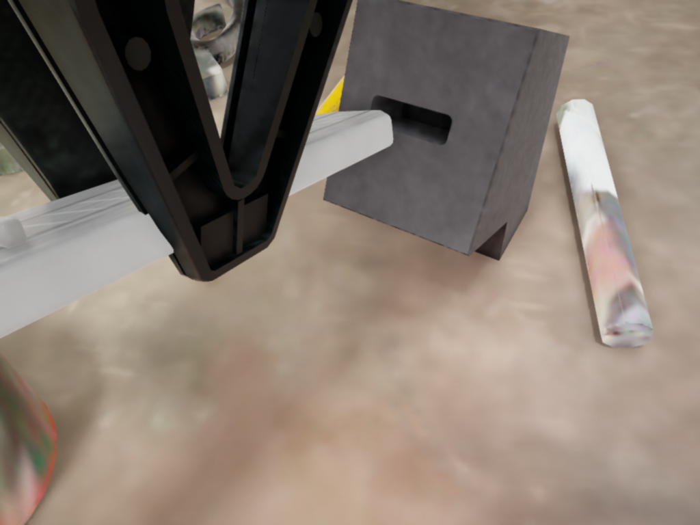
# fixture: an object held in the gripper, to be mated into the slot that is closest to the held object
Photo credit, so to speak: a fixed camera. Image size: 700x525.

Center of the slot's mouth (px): (408, 119)
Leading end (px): (360, 125)
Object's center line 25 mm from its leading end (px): (284, 155)
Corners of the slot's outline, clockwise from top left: (373, 93), (453, 116), (445, 146), (367, 122)
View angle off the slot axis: 24°
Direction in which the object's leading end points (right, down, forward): [0.54, -0.40, 0.74]
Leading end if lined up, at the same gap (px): (353, 131)
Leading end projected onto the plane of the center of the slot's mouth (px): (414, 114)

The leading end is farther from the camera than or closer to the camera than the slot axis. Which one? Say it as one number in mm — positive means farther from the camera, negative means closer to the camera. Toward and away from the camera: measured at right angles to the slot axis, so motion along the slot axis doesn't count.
-1.8

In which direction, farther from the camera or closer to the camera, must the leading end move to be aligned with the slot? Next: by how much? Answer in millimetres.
1.8 mm farther

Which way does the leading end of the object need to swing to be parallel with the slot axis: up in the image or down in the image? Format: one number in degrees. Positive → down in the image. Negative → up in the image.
6

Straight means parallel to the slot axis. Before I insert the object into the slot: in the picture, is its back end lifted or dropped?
Dropped

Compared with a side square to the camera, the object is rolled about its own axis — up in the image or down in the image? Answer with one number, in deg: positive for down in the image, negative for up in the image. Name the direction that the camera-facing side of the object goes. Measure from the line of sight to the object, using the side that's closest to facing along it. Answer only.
17

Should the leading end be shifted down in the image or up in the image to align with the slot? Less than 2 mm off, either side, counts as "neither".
neither

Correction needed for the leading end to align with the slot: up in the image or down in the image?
Down

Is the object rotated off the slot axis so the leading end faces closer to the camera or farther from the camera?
Closer

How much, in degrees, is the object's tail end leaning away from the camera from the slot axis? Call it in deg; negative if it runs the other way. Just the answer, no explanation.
5

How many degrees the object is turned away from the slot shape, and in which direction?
17° counterclockwise

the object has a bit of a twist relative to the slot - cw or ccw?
ccw
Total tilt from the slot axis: 8°
